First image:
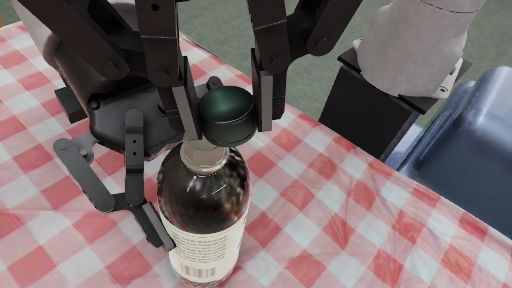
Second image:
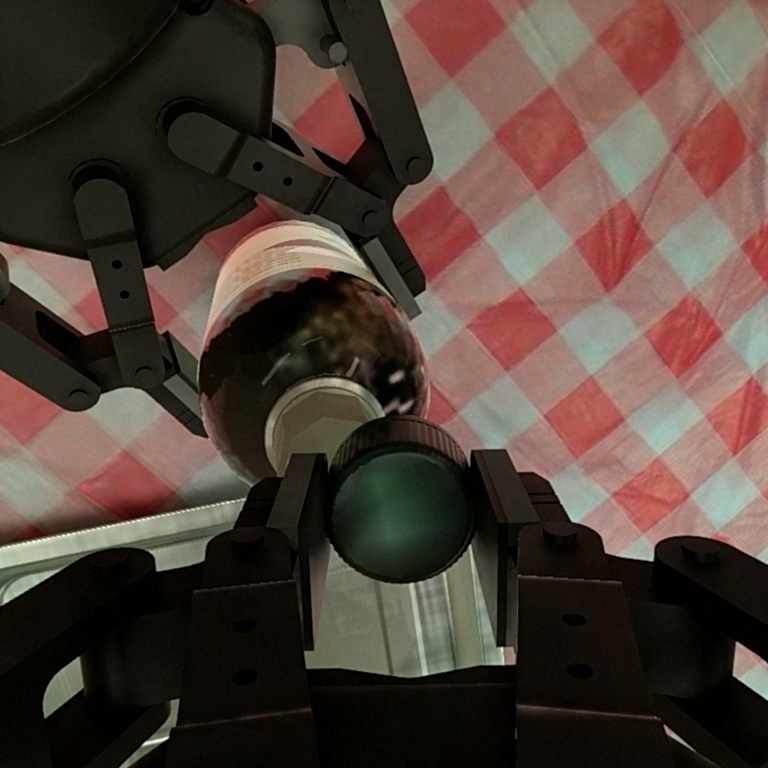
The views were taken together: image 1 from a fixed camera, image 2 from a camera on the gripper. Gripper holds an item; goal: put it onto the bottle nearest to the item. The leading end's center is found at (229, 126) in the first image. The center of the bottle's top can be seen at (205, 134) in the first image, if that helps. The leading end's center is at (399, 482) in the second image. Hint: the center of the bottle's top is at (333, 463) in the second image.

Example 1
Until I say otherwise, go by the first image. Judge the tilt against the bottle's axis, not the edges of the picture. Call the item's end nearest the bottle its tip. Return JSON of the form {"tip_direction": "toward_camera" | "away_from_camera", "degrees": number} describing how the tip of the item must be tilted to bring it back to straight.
{"tip_direction": "away_from_camera", "degrees": 1.7}

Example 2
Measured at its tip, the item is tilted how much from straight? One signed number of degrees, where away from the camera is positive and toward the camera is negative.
-1.7°

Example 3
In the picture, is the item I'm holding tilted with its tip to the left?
No

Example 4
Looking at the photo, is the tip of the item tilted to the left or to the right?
To the right.
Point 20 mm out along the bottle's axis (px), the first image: (205, 109)
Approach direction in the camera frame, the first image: [-0.13, 0.62, 0.77]
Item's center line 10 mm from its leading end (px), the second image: (400, 501)
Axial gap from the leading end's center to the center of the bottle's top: 8.3 mm
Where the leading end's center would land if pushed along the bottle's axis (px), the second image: (392, 465)
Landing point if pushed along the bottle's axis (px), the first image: (228, 136)
